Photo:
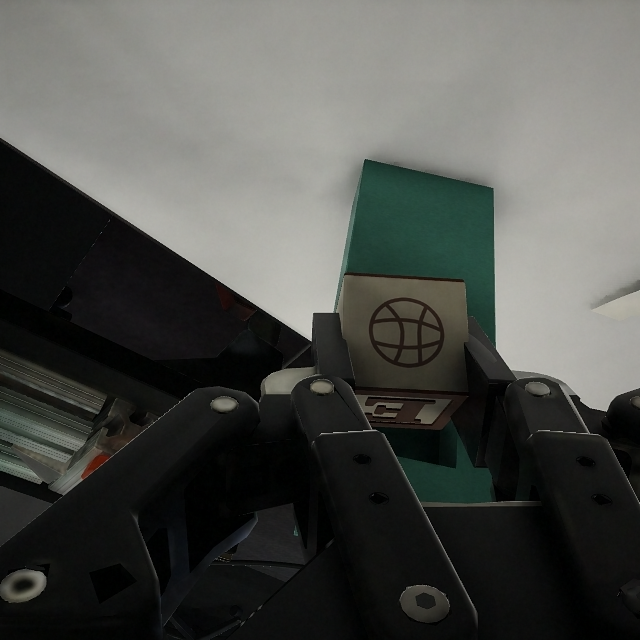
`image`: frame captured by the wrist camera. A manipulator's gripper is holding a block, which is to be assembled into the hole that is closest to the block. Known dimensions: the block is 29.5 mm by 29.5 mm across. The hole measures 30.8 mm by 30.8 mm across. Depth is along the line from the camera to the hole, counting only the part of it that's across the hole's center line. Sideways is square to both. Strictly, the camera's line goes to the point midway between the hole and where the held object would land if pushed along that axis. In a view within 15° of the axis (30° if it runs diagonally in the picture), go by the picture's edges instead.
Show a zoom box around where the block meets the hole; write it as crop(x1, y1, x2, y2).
crop(190, 270, 460, 540)
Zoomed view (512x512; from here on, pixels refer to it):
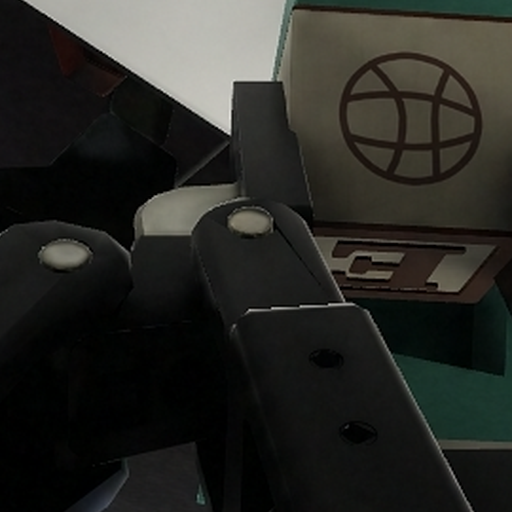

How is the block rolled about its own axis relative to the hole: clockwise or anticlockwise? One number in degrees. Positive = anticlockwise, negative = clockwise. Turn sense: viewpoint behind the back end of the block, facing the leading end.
8

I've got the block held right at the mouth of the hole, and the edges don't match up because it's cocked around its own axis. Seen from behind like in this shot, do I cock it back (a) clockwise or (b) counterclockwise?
a

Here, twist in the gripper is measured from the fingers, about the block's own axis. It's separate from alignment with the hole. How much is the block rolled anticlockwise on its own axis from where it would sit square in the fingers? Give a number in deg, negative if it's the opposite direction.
-3

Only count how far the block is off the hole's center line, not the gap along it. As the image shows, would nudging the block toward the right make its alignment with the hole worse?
No

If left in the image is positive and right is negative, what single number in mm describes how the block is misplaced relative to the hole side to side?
+8.8 mm

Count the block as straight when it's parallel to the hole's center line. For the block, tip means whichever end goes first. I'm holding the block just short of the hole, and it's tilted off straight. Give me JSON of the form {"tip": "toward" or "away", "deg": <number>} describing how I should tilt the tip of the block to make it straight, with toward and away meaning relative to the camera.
{"tip": "toward", "deg": 14}
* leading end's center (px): [371, 197]
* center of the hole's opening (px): [408, 262]
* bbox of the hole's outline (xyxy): [295, 158, 509, 377]
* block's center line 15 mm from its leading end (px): [389, 159]
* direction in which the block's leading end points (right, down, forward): [-0.07, 0.41, 0.91]
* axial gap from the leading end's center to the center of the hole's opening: 12.4 mm
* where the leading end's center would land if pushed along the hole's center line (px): [352, 241]
